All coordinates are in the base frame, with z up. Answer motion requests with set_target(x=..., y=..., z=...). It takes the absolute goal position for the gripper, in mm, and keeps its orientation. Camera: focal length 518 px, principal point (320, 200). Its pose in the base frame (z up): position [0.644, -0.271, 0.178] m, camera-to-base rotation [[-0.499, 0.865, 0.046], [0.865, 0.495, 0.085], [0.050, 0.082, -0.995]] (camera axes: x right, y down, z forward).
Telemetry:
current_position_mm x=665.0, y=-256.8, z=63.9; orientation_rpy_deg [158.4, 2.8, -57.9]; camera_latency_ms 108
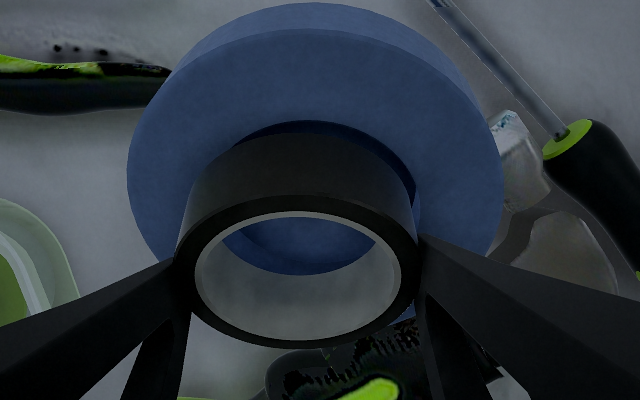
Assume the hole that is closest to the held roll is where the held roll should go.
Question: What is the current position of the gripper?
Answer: x=665.0, y=-256.8, z=63.9
